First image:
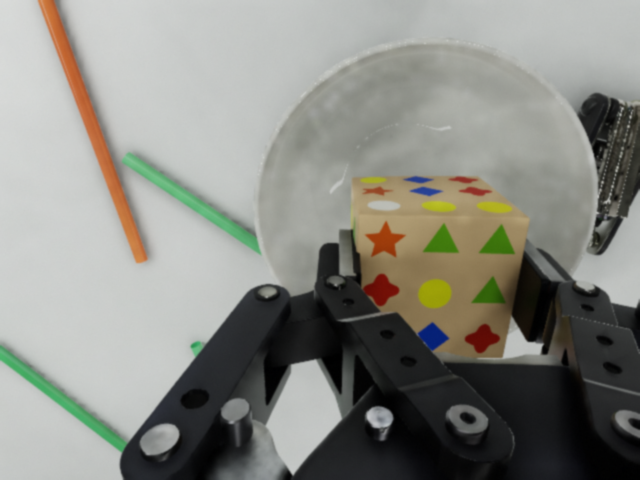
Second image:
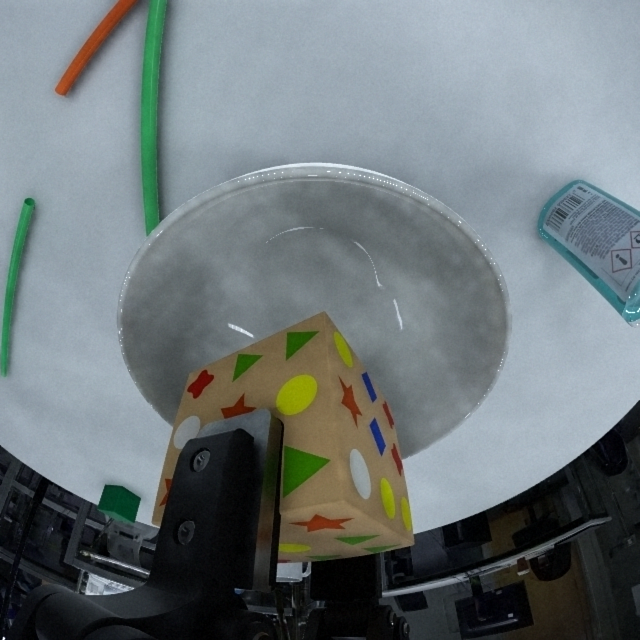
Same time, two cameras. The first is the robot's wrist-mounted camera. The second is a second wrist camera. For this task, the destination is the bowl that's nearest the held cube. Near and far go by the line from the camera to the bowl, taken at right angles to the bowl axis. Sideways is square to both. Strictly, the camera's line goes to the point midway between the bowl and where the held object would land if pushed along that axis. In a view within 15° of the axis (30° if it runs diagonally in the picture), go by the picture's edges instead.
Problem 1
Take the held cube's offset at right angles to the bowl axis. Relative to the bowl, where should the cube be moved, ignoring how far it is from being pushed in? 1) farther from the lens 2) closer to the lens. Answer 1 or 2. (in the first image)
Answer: 2
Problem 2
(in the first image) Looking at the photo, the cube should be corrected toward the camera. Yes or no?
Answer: Yes
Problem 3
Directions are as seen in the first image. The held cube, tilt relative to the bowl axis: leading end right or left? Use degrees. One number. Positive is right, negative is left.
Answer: -1
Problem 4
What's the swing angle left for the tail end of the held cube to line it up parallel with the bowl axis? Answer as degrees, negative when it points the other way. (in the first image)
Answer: 1
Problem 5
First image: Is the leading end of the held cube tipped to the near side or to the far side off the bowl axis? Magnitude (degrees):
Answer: Far side, 1°
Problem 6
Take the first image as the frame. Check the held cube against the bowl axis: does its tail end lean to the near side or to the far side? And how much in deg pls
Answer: Near side, 1°
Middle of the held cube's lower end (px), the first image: (410, 234)
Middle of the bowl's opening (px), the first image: (420, 221)
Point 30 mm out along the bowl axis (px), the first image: (432, 247)
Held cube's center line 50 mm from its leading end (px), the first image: (432, 285)
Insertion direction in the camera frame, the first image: [0.05, -0.39, 0.92]
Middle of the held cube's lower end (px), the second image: (295, 391)
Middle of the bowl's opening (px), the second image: (312, 385)
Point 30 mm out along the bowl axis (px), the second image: (311, 458)
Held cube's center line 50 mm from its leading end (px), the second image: (291, 530)
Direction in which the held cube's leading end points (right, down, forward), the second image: [-0.03, -0.61, 0.79]
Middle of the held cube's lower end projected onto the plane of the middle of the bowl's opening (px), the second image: (295, 382)
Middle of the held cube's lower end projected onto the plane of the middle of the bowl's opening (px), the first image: (409, 230)
